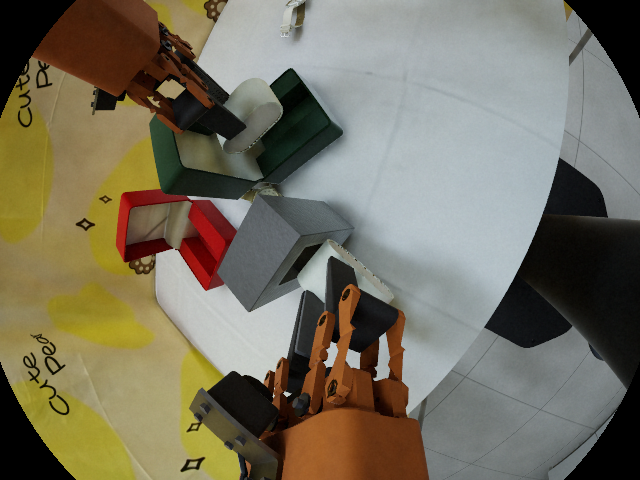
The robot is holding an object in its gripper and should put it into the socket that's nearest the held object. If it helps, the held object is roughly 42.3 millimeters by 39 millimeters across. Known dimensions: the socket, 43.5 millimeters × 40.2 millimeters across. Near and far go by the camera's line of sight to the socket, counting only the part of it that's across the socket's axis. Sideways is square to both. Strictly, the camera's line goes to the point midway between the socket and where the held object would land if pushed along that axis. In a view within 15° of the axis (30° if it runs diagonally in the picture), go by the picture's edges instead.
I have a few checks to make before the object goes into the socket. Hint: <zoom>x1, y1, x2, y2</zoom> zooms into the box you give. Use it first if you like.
<zoom>260, 210, 370, 320</zoom>
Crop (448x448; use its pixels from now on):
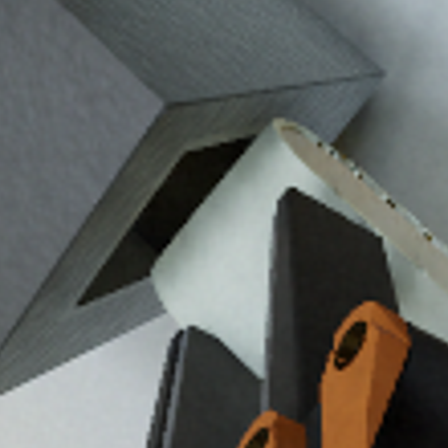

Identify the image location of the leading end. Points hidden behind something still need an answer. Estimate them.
[218, 190]

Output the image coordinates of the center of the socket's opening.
[176, 217]

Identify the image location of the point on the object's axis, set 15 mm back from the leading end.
[268, 236]

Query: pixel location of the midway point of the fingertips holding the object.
[272, 299]

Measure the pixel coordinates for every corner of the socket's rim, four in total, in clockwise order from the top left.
[183, 152], [275, 129], [171, 267], [70, 310]

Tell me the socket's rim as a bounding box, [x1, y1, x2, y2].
[70, 129, 275, 310]

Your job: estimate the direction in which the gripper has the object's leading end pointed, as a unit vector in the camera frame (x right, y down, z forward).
[-0.71, -0.64, 0.28]

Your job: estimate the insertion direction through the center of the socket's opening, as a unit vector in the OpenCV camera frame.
[-0.70, -0.65, 0.28]

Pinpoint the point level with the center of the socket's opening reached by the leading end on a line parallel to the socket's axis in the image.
[218, 190]

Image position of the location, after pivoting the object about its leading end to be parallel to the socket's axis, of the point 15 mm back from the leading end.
[267, 237]

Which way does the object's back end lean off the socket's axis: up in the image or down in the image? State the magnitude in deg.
Up, 1 deg

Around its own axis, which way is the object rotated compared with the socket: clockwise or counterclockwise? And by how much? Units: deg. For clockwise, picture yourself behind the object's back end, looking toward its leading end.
Clockwise, 9 deg

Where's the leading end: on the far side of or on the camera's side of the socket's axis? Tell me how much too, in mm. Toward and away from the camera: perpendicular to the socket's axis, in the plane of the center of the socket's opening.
Can't tell exactly from this view: somewhere between 6.0 mm to the far side and 20.0 mm to the far side. I'd look again from closer, or from another side.
